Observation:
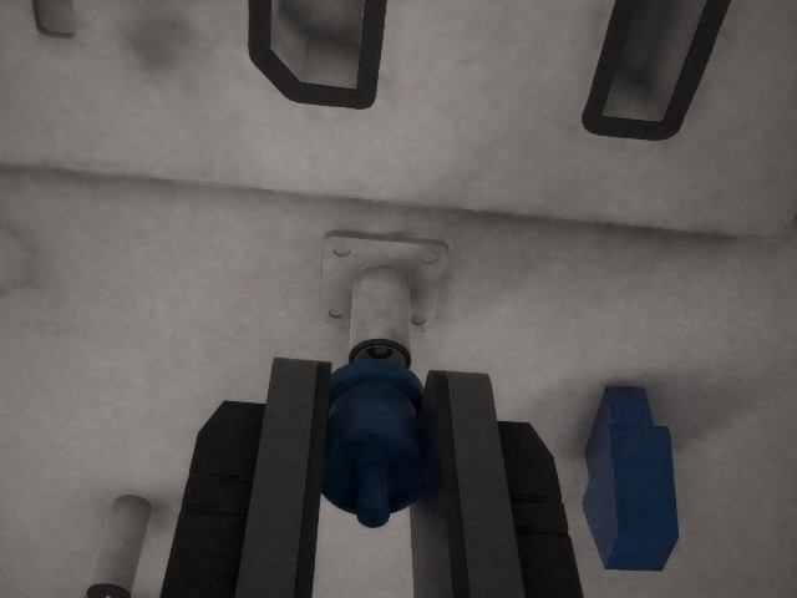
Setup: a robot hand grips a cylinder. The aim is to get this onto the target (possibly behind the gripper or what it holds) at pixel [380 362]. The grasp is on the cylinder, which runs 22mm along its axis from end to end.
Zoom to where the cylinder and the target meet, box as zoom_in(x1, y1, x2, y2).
zoom_in(190, 248, 540, 598)
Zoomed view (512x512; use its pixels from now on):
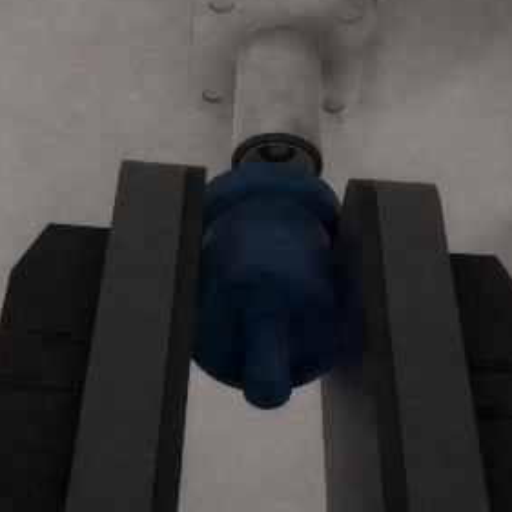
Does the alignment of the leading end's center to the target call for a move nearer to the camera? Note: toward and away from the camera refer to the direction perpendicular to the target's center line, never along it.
yes
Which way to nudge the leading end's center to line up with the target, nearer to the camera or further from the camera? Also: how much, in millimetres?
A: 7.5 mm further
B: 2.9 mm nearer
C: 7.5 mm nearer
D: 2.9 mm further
B
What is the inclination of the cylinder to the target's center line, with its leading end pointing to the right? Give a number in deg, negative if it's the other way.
-2
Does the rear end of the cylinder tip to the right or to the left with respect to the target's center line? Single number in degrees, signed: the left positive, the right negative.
-2
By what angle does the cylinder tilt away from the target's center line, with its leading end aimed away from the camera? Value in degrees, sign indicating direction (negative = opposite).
14
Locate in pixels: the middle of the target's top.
[277, 168]
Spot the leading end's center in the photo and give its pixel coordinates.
[265, 223]
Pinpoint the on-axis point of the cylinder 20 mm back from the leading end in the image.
[267, 374]
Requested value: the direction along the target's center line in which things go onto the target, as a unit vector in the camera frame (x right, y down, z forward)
[0.00, -0.68, 0.73]
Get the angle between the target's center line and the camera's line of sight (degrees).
47°
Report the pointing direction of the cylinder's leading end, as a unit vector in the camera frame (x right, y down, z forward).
[-0.04, -0.48, 0.88]
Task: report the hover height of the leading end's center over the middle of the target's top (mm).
4.2 mm
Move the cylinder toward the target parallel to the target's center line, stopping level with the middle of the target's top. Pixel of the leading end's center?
[266, 189]
